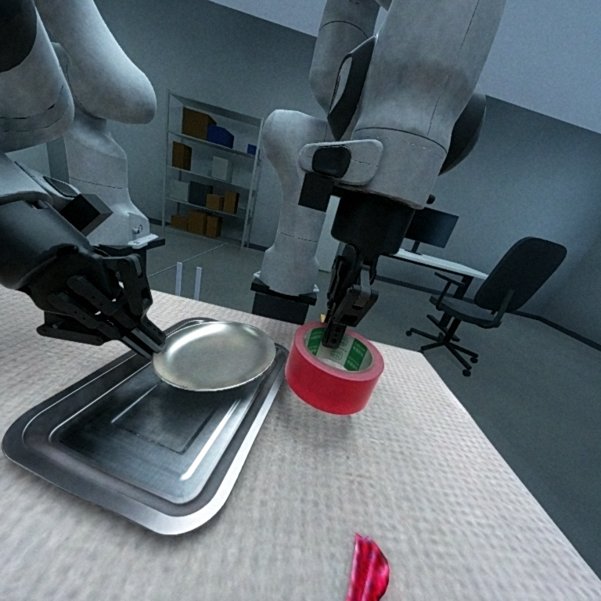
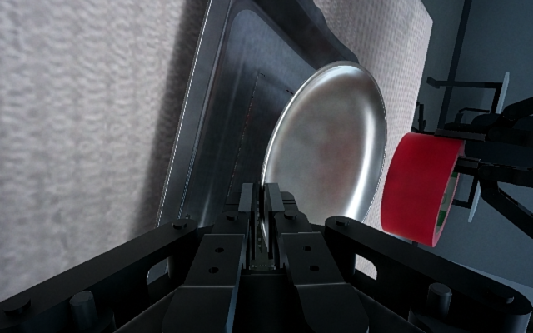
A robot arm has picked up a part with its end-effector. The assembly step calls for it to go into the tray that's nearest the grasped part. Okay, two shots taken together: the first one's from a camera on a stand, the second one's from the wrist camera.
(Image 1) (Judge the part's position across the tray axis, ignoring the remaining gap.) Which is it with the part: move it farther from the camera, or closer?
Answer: Move it closer to the camera, 17.4 mm.
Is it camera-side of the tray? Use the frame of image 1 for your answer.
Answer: No.
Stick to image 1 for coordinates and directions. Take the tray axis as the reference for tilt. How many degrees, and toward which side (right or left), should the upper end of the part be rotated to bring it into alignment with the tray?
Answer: 7° to the right
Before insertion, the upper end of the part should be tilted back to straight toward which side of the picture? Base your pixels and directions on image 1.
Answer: Right
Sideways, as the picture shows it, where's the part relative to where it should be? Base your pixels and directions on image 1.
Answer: Too far right
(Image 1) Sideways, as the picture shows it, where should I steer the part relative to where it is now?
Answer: Further left
